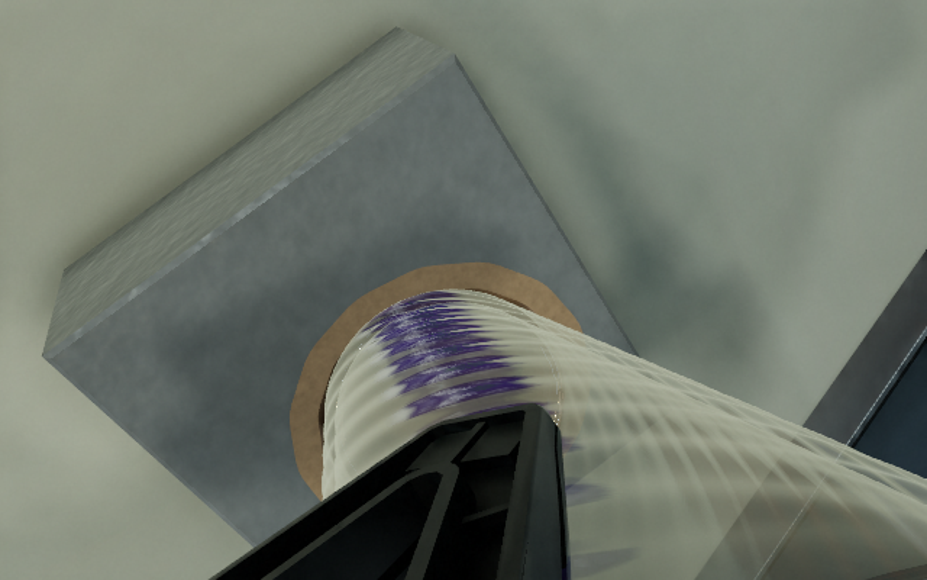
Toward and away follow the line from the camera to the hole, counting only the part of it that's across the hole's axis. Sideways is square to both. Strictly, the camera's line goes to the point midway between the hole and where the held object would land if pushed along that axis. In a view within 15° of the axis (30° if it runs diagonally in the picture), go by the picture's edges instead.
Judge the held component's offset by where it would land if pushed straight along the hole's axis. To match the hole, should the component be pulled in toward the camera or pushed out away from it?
Pushed out

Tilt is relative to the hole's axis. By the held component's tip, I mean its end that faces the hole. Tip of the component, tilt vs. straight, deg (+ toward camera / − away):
-11.8°
